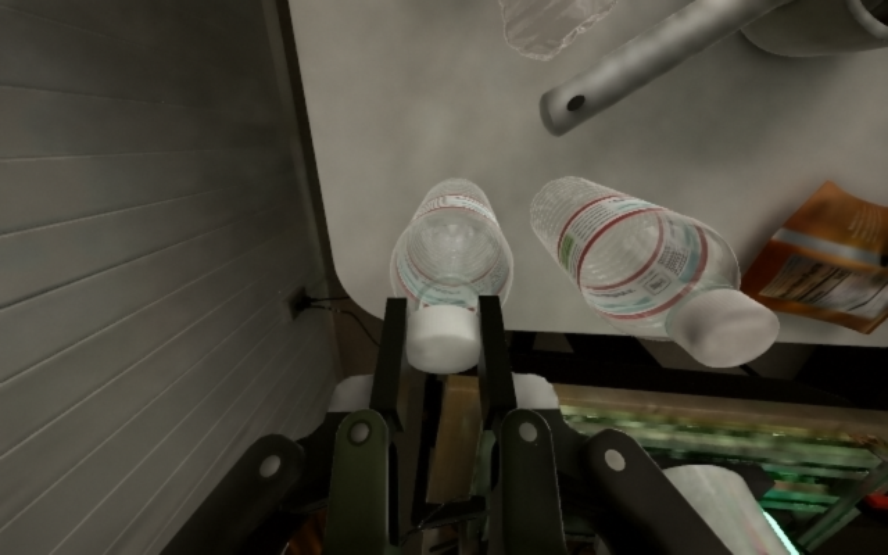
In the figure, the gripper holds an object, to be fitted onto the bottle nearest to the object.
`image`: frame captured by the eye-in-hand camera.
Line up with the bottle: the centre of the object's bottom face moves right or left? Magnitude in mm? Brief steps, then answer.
Leading end at [443, 328], bottle at [449, 309]
Gap along the axis ≈ 12.9 mm
Pushed straight on, it lands at [445, 309]
Its miss has a component of 3.9 px left
Scale that way ≈ 2.49 px/mm
Offset = 3.9 / 2.49 = 1.6 mm
Final answer: Right, 1.6 mm
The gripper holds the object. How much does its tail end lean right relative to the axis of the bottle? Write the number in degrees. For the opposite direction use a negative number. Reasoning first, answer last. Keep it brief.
Leading end at [443, 328]
10 mm back along its center line: [443, 353]
If it were straight, that would be at [441, 346]
The difference has a component of 2.4 px right
At about 3.0 px/mm, that's 2.4 / 3.0 = 0.8 mm
Its tail end leans asin(0.8 / 10) = 5° that way, so its leading end points left
Final answer: +5
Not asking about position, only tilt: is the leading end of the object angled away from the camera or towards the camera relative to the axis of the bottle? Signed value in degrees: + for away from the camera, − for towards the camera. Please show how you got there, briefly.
If it were straight, the object would be seen about 36° from end-on
It's seen about 56° from end-on
Its tail end leans 56 - 36 = 20° away from the camera, so its leading end points towards the camera
Final answer: -20
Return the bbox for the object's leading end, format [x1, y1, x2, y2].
[404, 304, 481, 348]
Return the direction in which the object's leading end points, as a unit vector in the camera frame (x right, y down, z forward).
[0.00, -0.72, 0.70]
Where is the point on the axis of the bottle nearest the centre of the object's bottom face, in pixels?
[447, 329]
